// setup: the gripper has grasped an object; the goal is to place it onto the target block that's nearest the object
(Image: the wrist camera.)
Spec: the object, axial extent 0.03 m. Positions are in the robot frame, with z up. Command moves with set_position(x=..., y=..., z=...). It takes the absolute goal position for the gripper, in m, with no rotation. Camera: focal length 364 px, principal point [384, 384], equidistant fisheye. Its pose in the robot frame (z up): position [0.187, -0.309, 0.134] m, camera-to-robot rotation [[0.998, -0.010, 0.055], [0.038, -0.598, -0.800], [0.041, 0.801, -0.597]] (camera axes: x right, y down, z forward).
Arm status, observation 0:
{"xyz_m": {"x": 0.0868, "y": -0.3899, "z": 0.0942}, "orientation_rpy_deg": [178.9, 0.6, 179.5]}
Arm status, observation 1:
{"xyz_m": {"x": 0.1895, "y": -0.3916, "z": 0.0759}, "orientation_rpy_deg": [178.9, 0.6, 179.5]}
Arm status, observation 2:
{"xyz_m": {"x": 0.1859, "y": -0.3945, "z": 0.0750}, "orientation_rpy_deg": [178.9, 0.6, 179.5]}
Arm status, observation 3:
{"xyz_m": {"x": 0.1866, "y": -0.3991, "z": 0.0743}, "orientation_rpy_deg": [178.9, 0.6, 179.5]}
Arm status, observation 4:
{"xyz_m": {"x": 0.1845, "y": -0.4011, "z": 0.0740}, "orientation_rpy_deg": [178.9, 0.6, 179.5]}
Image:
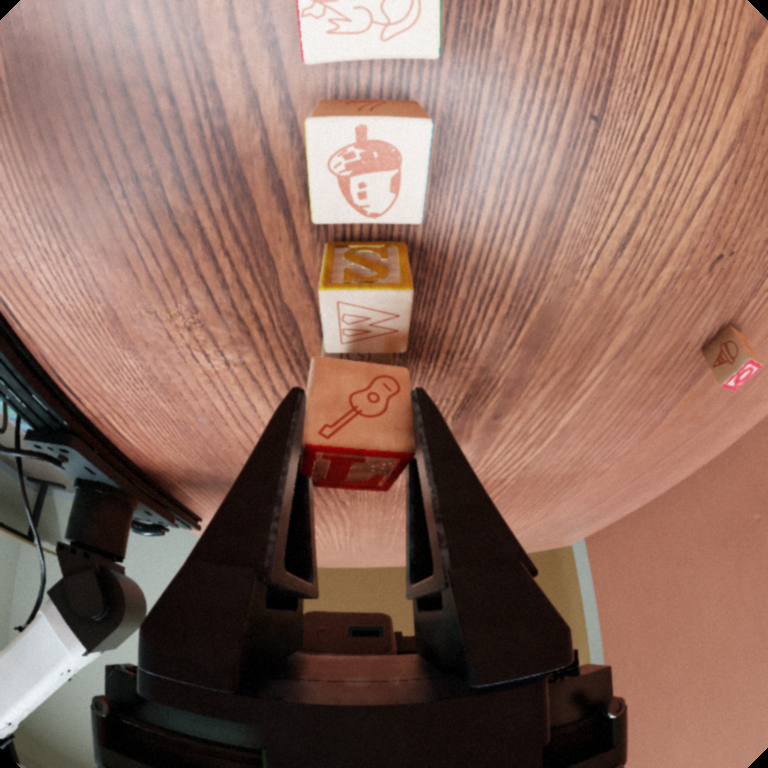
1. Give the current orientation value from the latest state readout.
[178.9, 0.6, 179.5]

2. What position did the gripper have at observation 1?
{"x": 0.1895, "y": -0.3916, "z": 0.0759}

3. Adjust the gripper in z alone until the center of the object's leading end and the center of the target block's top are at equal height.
set_position(x=0.1845, y=-0.4011, z=0.0570)
